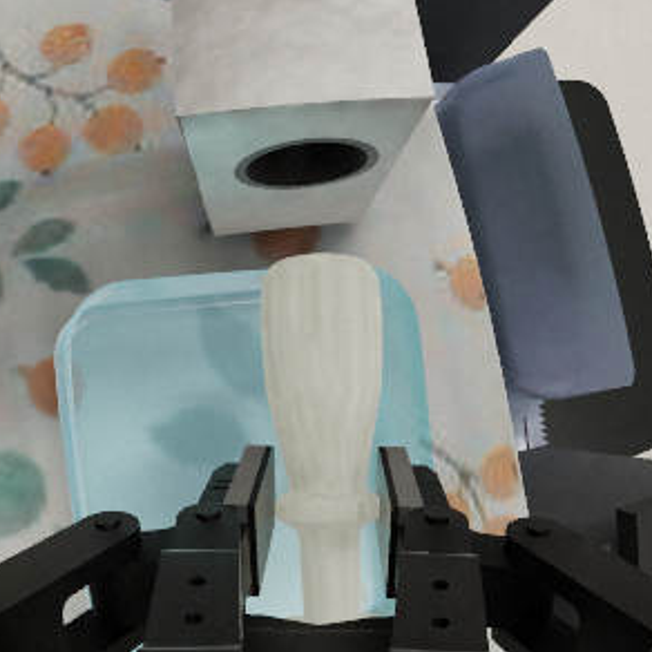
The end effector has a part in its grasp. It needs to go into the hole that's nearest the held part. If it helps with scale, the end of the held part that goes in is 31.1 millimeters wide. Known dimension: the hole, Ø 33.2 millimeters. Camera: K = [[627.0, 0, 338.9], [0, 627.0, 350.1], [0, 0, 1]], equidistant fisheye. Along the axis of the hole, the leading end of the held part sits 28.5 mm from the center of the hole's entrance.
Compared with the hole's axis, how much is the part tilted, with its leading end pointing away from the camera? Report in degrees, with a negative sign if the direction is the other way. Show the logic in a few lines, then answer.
If it were straight, the part would be seen about 80° from end-on
It's seen about 72° from end-on
Its back end leans 80 - 72 = 8° toward the camera, so its leading end points away from the camera
Answer: 8

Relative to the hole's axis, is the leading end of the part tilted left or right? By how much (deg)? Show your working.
Leading end at [319, 269]
50 mm back along its center line: [326, 463]
If it were straight, that would be at [344, 460]
The difference has a component of 17.8 px left
At about 3.96 px/mm, that's 17.8 / 3.96 = 4.5 mm
Its back end leans asin(4.5 / 50) = 5° that way, so its leading end points right
Answer: right, 5°

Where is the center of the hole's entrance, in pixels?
[306, 166]

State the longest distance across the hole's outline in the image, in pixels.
124 px

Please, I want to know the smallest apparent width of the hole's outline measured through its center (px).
41 px

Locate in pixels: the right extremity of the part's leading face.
[373, 267]

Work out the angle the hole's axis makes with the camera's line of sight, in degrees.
70°

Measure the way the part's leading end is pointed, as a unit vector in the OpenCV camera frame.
[-0.04, -0.98, 0.18]

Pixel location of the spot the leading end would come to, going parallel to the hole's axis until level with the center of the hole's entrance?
[306, 166]

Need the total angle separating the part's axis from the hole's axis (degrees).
9°
